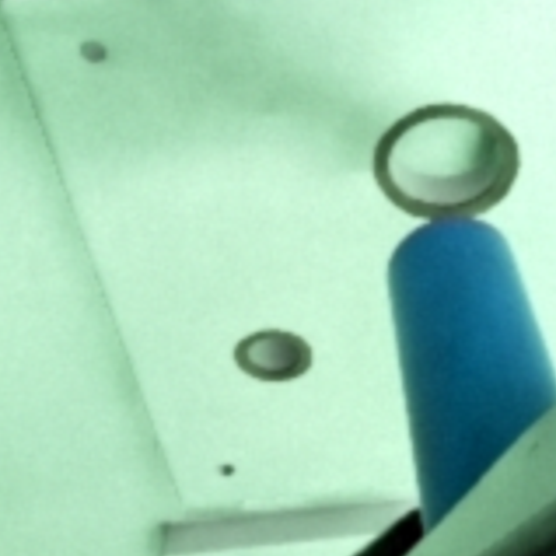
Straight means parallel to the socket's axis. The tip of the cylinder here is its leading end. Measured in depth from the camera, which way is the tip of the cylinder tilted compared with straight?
Away from the camera

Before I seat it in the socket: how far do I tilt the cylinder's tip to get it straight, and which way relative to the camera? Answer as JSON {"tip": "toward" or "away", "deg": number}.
{"tip": "toward", "deg": 9}

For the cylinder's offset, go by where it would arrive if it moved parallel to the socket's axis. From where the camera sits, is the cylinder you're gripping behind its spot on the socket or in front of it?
In front

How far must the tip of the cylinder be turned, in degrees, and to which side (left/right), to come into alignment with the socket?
6 degrees, right
